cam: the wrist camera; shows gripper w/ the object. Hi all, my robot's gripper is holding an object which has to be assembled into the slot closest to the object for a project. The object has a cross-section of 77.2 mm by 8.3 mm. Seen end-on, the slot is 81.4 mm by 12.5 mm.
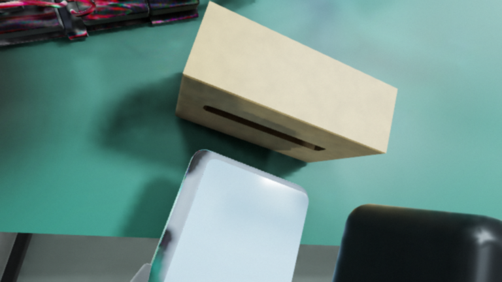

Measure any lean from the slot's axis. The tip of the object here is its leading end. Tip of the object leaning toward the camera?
No
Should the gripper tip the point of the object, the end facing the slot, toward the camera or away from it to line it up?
Toward the camera
